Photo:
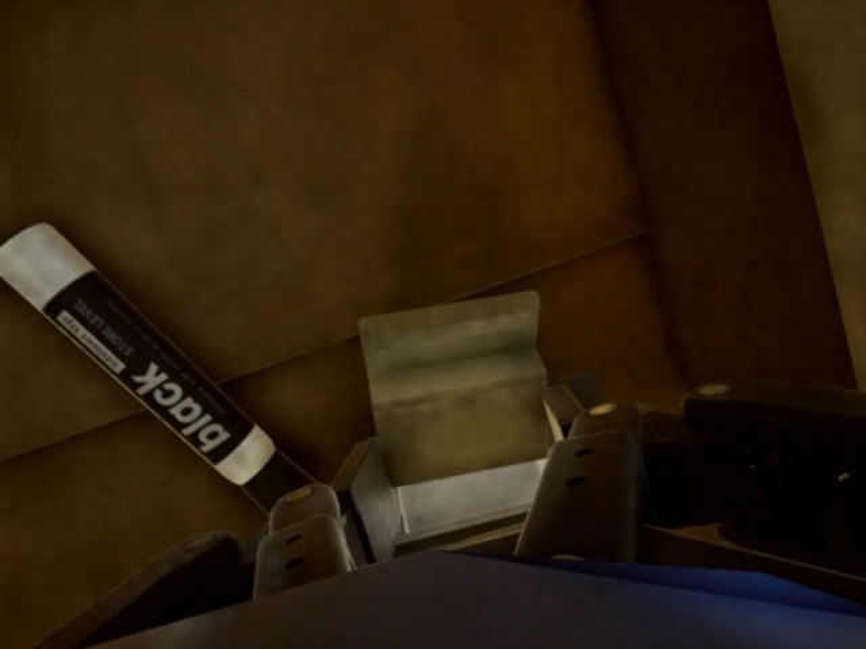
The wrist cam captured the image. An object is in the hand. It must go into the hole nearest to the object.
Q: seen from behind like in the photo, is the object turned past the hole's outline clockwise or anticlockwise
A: clockwise

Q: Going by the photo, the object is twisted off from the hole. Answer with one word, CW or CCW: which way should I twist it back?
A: CCW

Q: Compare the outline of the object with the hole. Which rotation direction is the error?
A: Clockwise

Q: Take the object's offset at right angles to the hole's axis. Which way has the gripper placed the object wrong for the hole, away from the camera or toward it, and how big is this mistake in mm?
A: Away from the camera, 5.5 mm.

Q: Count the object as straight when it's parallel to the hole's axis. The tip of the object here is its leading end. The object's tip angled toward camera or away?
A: toward

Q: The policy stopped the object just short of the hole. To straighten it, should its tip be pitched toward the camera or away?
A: Its tip should be pitched away from the camera.

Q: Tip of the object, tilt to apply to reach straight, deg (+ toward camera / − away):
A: -13°

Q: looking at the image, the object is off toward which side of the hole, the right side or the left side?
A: the left side

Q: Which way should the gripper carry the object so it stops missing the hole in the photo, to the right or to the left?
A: It should carry it to the right.

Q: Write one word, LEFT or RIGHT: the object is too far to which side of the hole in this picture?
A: LEFT
